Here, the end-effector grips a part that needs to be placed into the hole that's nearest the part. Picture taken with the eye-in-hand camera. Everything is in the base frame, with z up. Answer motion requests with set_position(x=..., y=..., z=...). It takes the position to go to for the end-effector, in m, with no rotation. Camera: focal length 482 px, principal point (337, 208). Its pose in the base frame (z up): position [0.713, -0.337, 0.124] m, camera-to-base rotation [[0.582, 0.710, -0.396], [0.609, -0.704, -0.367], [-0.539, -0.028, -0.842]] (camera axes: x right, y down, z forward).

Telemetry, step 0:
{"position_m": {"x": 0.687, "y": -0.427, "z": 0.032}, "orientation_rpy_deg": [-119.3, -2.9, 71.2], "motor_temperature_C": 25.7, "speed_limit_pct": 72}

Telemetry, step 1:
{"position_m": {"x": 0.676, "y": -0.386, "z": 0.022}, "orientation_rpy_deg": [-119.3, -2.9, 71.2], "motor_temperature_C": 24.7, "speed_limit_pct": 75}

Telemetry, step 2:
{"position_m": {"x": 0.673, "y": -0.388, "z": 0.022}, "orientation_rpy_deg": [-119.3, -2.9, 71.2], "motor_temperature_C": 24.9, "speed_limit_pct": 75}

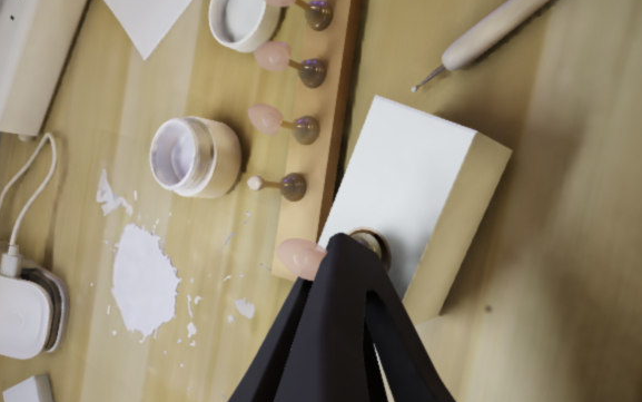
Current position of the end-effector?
{"x": 0.673, "y": -0.388, "z": 0.022}
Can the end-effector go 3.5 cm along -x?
set_position(x=0.638, y=-0.388, z=0.022)
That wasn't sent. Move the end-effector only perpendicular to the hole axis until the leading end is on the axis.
set_position(x=0.671, y=-0.392, z=0.022)
